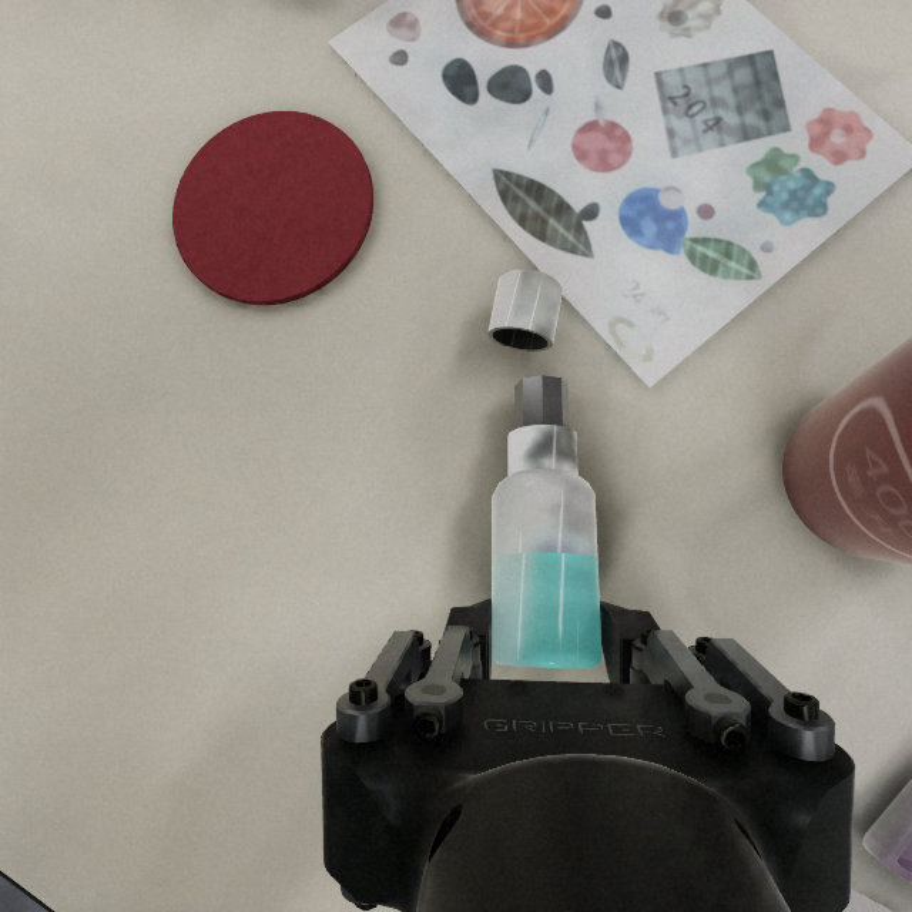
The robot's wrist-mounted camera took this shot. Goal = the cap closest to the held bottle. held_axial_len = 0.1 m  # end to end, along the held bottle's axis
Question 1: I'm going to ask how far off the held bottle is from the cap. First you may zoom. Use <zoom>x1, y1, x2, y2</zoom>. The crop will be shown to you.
<zoom>380, 310, 690, 620</zoom>
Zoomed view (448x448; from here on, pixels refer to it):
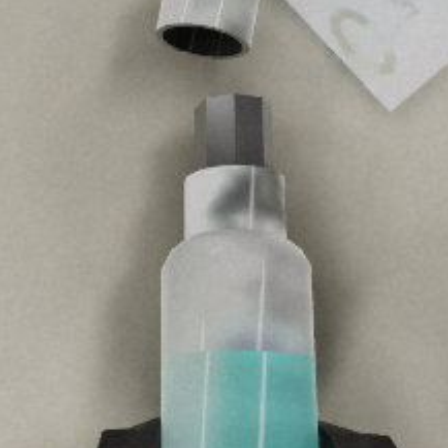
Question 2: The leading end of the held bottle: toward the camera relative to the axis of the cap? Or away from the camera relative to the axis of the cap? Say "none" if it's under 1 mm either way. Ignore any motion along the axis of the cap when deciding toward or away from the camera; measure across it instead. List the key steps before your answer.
Leading end at (232,108), cap at (202,42)
Gap along the axis ≈ 15.5 mm
Pushed straight in, it lands at (243,52)
Its miss has a component of 3.3 px away from the camera
Scale that way ≈ 1.29 px/mm
Offset = 3.3 / 1.29 = 2.6 mm
Answer: Away
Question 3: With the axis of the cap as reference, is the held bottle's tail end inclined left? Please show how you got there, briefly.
Leading end at (232,108)
50 mm back along its center line: (236,298)
If it were straight, that would be at (197,297)
The difference has a component of 37.1 px right
At about 4.05 px/mm, that's 37.1 / 4.05 = 9.2 mm
Its tail end leans asin(9.2 / 50) = 11° that way, so its leading end points left
Answer: No
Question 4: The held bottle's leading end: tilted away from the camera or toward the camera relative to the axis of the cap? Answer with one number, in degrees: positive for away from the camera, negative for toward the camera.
7
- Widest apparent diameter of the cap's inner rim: 82 px
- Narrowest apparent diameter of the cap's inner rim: 28 px
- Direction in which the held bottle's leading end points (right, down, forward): [0.02, -0.96, 0.27]
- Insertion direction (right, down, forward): [0.20, -0.97, 0.13]
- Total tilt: 13°
